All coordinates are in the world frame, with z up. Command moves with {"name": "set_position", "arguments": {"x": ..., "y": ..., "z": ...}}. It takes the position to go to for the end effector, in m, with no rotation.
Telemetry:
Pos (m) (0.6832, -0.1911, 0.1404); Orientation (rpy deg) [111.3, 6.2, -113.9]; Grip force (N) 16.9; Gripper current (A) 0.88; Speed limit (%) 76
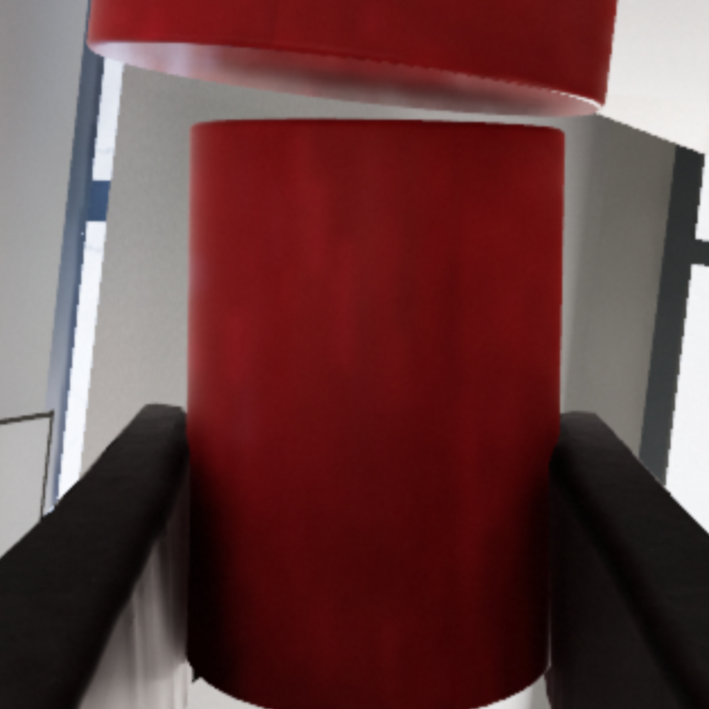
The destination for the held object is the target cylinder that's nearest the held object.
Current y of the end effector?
-0.1911
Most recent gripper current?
0.88 A
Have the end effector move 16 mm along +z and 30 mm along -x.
{"name": "set_position", "arguments": {"x": 0.6532, "y": -0.1911, "z": 0.1564}}
